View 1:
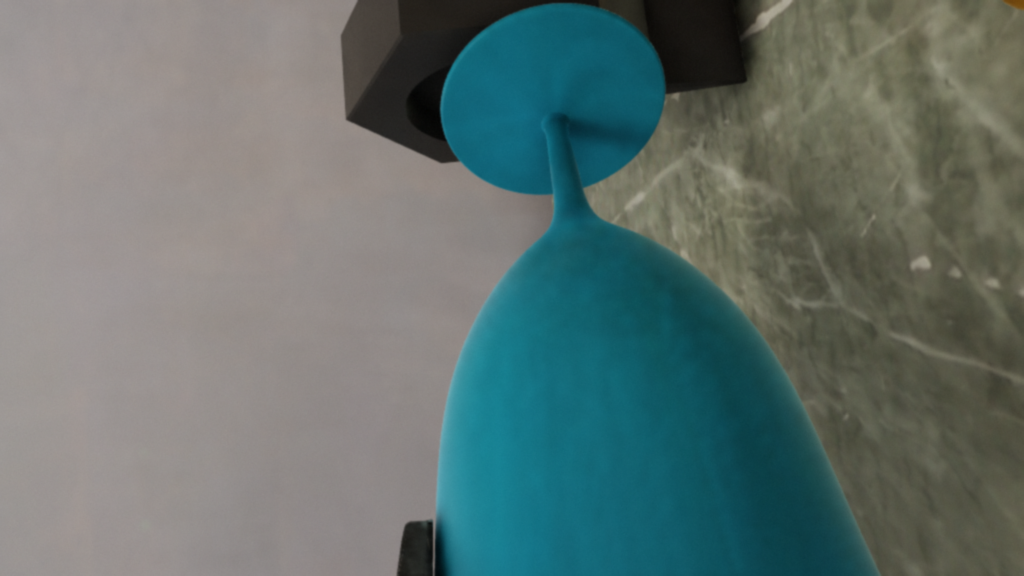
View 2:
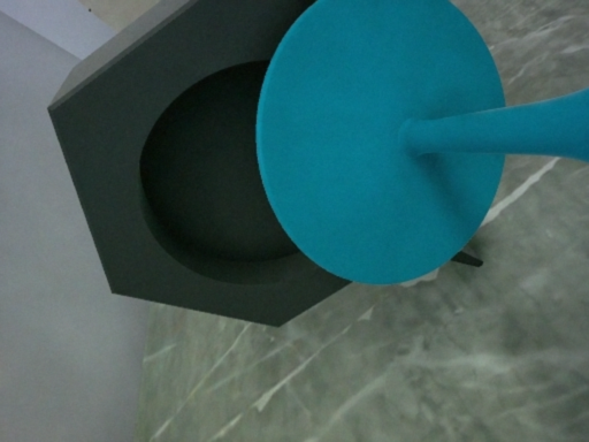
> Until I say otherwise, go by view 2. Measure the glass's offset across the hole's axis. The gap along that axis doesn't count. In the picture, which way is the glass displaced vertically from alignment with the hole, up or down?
Up

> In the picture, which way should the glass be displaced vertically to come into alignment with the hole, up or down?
Down

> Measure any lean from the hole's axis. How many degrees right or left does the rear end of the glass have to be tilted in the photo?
12° left.

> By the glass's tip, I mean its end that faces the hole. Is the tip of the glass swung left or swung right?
It's swung left.

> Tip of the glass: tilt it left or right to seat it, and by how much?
Right by 12°

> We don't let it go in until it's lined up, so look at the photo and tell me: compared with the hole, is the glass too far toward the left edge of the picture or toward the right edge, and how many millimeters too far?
Toward the right edge, 29.6 mm

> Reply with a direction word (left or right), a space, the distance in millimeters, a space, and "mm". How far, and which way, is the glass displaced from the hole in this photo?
right 29.6 mm

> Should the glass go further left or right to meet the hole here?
left

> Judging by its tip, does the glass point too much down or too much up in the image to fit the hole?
down

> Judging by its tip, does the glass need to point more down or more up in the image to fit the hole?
up
